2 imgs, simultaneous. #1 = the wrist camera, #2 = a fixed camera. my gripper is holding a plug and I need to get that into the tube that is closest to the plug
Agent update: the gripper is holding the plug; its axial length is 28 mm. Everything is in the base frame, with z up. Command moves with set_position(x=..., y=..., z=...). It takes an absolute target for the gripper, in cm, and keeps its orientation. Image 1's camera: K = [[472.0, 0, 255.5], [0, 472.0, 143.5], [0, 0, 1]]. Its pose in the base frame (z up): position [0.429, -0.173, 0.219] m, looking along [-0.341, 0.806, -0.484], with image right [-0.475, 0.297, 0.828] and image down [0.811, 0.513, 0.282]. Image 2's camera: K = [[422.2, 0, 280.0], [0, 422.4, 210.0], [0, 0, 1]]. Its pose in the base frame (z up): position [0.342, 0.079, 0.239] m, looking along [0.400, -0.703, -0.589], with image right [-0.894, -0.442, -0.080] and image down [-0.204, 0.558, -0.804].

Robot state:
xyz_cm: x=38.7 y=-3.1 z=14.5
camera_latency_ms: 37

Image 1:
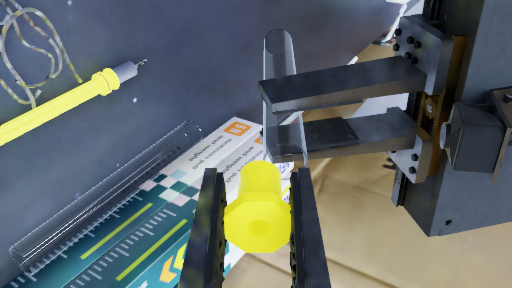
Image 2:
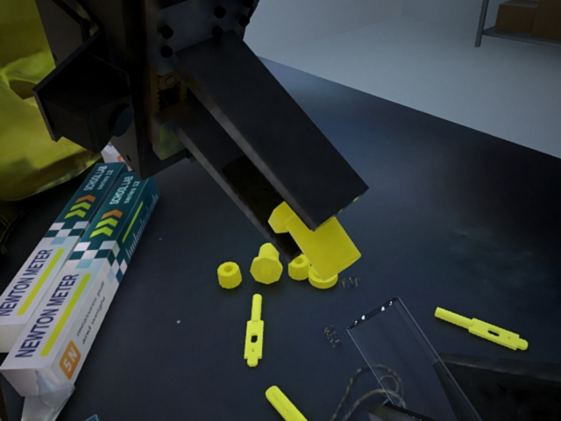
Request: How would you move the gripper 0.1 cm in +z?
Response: set_position(x=38.7, y=-3.1, z=14.6)
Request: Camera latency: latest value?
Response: 37 ms
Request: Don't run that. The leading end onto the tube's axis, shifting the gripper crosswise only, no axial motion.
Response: set_position(x=38.5, y=-2.4, z=15.4)
